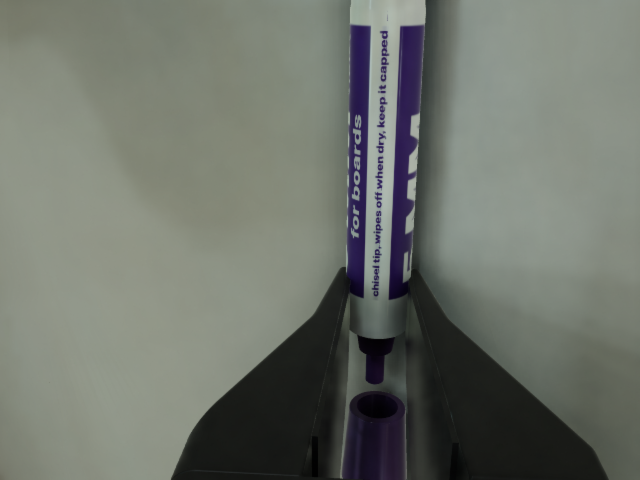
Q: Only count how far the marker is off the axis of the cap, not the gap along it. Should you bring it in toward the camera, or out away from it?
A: In toward the camera
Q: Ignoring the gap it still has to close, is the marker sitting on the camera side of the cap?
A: No
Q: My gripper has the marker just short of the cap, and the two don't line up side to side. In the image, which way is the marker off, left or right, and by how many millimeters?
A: Left, 1.1 mm
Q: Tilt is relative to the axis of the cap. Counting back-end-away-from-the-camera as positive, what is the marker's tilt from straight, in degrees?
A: -2 degrees
